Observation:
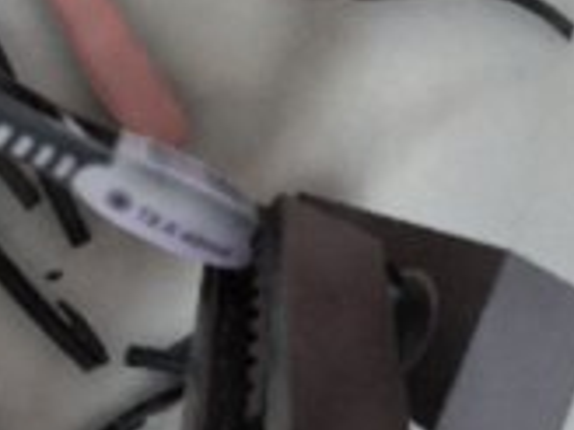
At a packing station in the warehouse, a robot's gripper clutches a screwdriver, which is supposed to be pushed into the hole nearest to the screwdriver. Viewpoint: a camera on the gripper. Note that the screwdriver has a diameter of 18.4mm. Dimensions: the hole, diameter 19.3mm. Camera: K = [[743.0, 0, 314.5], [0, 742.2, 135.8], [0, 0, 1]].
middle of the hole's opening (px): [396, 321]
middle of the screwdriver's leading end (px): [375, 302]
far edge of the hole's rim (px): [370, 309]
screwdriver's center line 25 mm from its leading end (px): [275, 252]
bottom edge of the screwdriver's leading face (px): [357, 344]
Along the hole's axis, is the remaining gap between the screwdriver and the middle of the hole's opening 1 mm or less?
no
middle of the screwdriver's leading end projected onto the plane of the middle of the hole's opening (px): [395, 311]
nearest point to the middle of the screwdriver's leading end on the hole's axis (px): [377, 312]
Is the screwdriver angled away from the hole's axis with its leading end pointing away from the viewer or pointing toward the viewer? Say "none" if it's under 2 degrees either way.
none
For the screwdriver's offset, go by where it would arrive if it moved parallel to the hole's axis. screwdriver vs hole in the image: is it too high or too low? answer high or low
high
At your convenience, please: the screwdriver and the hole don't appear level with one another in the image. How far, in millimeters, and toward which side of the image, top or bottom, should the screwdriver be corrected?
Toward the bottom, 2 mm
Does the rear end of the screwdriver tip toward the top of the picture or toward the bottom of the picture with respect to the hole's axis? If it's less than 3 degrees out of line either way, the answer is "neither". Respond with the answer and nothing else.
neither
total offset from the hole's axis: 2 mm
